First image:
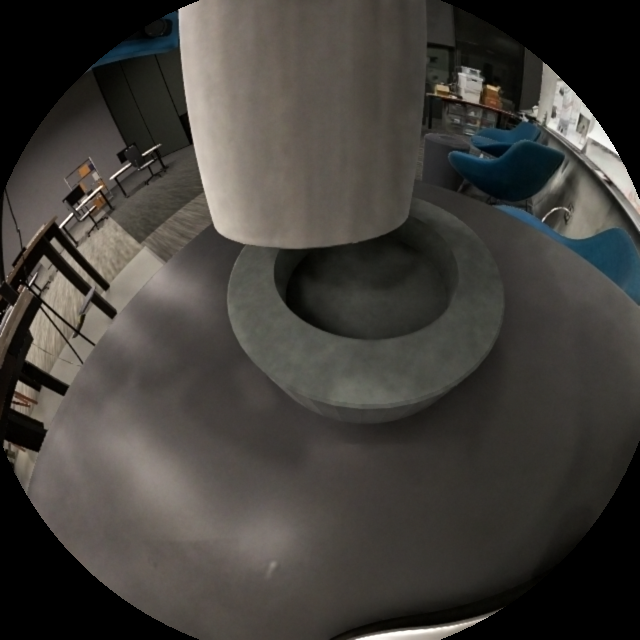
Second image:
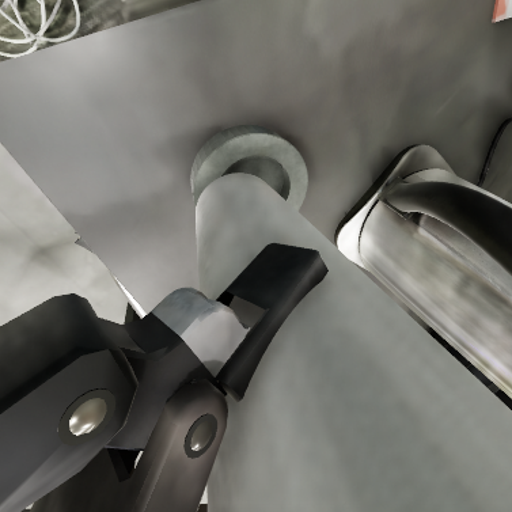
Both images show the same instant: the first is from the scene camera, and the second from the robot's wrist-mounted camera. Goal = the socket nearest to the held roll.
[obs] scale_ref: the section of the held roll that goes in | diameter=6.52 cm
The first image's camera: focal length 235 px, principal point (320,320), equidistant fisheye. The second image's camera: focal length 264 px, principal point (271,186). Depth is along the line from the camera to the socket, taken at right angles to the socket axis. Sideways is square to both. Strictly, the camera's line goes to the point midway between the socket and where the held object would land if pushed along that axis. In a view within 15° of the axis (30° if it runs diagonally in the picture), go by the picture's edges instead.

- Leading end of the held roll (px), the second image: (237,212)
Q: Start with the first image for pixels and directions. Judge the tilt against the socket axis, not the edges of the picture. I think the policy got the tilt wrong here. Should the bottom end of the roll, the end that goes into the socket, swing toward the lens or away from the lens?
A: away
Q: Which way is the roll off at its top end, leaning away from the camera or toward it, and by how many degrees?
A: Away from the camera, 8°
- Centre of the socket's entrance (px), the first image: (366,255)
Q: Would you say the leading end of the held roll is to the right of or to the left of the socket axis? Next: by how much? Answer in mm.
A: 16.8 mm left
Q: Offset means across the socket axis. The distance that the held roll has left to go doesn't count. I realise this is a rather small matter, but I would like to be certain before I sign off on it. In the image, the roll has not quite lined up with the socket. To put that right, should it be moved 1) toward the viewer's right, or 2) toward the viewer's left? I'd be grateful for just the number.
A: 1
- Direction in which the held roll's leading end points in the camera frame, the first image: [0.03, 0.65, 0.76]
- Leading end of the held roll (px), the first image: (309,200)
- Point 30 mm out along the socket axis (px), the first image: (363,175)
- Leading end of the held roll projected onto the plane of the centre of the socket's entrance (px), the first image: (318,239)
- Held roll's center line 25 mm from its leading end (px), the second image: (243,224)
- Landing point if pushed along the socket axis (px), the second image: (233,202)
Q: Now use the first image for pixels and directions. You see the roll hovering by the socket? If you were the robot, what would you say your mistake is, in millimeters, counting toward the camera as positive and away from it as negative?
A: -11.5 mm
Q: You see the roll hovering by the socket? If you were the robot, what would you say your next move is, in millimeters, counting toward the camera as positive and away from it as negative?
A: +11.5 mm
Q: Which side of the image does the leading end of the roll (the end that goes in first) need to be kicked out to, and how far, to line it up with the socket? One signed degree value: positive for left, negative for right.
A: -7°
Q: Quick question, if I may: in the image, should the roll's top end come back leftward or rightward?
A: It should come back 7° leftward.
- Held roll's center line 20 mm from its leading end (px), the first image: (306,143)
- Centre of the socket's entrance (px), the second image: (254,191)
